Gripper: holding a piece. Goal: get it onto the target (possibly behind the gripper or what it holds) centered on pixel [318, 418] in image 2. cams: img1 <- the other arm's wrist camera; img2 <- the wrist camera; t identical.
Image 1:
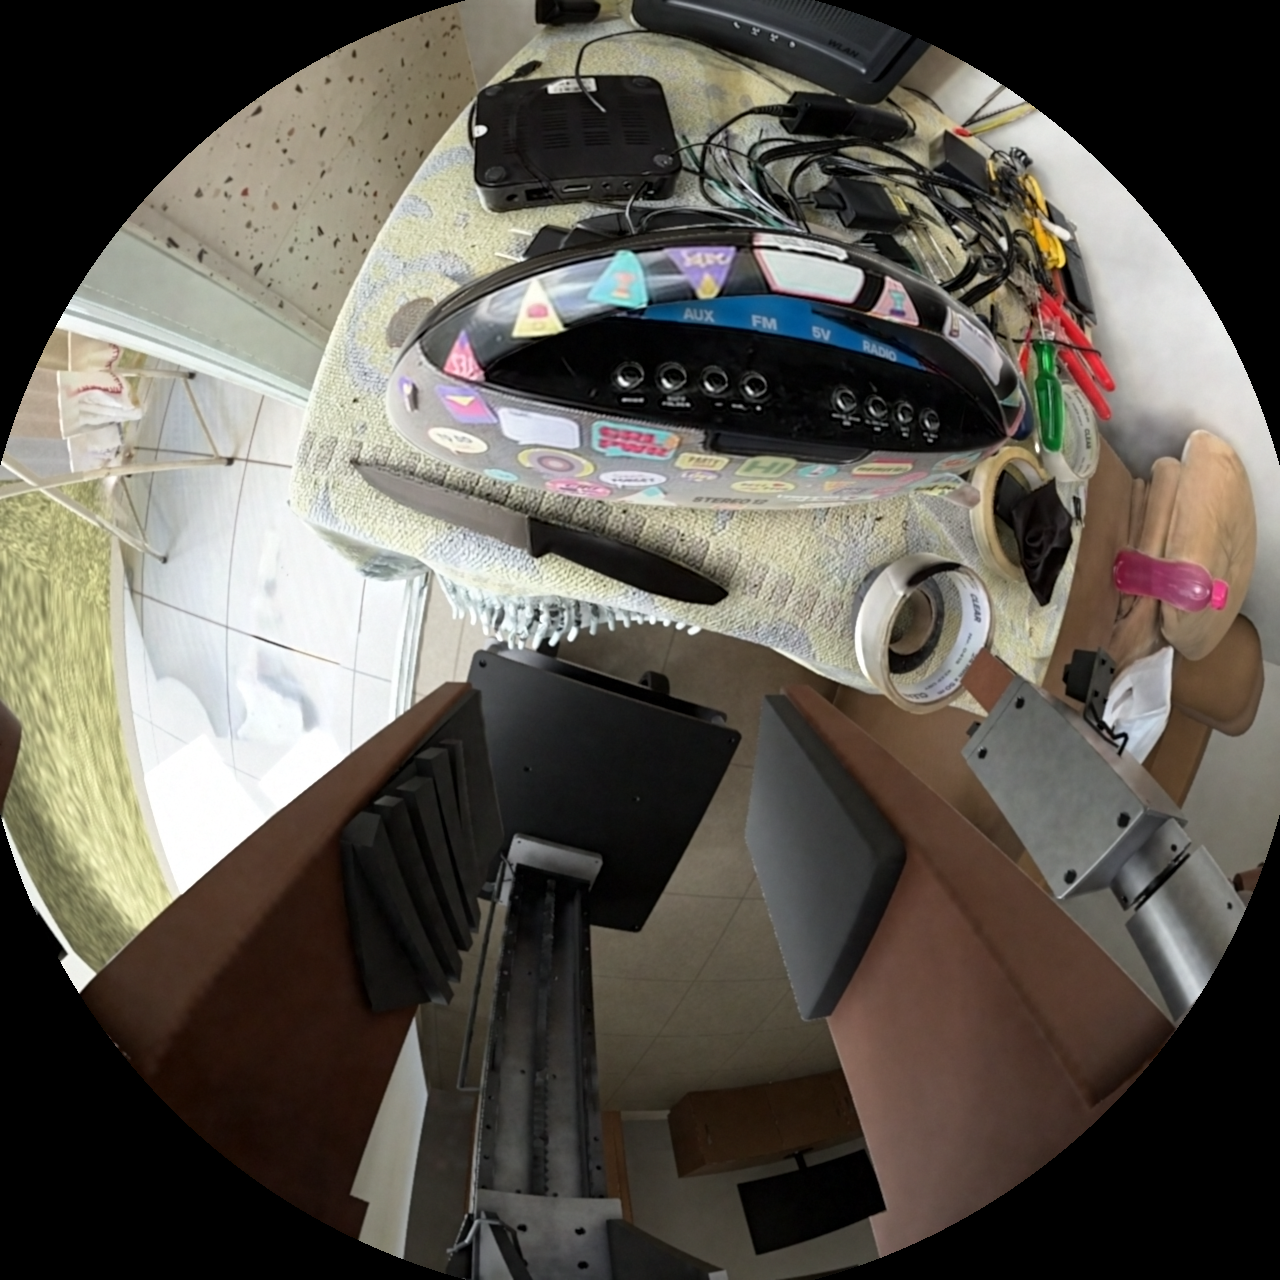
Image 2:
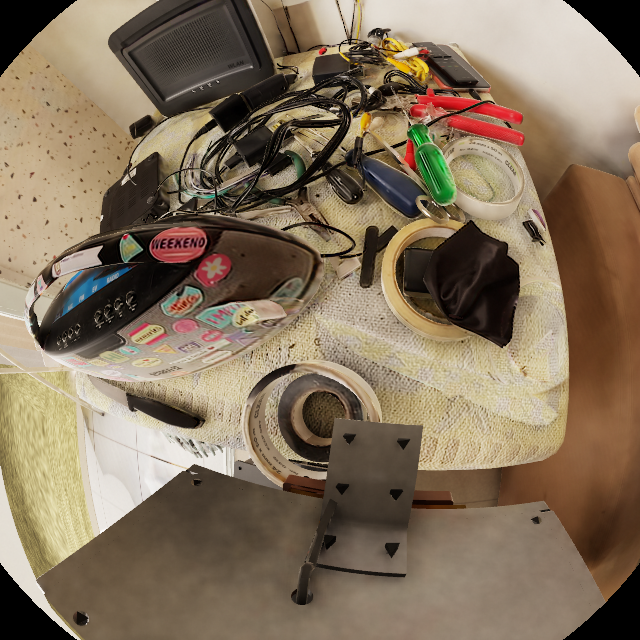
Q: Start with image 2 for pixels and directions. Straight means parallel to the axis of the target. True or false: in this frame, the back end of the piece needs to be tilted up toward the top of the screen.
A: True

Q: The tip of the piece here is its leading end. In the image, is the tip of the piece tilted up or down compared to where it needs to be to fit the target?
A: up

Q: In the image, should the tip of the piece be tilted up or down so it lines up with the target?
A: down
